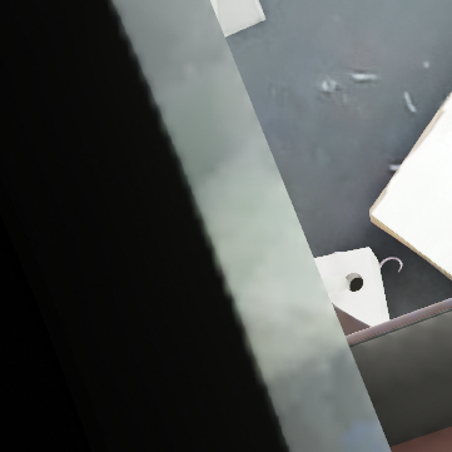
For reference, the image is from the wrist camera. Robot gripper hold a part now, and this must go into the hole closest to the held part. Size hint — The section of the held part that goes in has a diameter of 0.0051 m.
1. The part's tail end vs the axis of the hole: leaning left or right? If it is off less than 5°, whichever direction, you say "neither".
neither
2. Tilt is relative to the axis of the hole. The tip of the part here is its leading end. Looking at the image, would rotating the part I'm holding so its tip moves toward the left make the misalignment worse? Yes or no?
Yes
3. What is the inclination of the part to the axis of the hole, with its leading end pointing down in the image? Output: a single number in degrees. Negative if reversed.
-6
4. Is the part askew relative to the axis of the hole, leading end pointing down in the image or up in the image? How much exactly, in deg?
up, 6°
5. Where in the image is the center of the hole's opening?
(353, 282)
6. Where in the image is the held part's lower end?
(340, 283)
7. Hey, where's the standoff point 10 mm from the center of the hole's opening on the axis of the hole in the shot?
(350, 279)
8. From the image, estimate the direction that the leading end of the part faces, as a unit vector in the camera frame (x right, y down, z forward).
[0.21, -0.02, 0.98]
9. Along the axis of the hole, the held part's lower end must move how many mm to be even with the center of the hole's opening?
Can't tell exactly from nearly end-on: probably 0 to 13 mm. A look from the side would settle it.
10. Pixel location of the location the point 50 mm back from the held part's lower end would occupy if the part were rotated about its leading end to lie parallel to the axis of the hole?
(322, 269)
